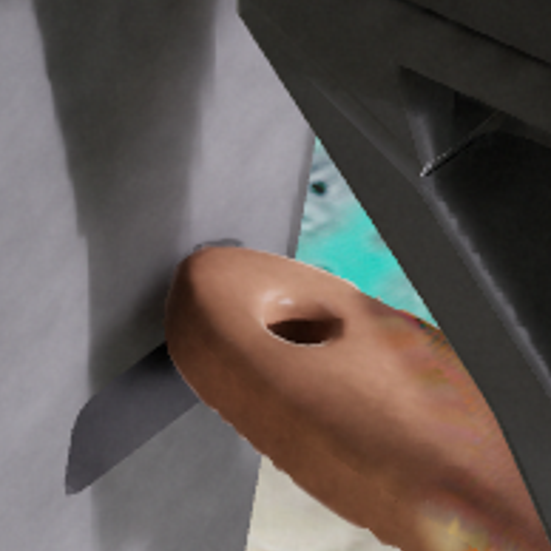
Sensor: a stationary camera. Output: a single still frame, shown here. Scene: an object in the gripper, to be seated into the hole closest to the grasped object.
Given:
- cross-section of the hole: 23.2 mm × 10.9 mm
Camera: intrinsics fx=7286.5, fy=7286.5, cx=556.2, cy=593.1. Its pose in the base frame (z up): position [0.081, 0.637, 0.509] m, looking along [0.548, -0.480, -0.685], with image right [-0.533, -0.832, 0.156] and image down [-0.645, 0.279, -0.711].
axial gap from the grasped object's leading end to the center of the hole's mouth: 0.2 mm
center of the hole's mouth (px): (159, 388)
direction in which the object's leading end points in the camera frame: [-0.79, -0.52, 0.33]
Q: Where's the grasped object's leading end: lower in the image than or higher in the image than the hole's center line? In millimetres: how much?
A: higher, 8.2 mm
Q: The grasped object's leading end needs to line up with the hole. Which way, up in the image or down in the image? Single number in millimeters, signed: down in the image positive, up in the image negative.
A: 8.2
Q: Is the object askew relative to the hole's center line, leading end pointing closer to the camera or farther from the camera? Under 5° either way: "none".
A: none
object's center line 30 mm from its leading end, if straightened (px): (478, 470)
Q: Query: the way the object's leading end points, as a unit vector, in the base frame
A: [0.94, 0.35, 0.02]
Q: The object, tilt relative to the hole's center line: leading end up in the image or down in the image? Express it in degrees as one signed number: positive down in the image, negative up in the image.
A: -1
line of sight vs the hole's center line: 66°
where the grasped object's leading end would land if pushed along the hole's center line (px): (178, 278)
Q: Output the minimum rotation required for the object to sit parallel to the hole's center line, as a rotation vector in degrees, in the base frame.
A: [0, 1, 0]
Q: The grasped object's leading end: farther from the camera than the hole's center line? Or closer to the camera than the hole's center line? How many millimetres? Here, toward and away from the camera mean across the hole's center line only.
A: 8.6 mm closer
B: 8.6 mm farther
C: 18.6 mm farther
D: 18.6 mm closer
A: A
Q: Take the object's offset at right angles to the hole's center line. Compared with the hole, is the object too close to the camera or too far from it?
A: Too close
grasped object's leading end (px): (180, 280)
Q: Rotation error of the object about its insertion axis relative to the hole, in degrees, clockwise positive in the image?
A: +8
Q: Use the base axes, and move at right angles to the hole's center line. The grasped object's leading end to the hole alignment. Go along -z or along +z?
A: -z
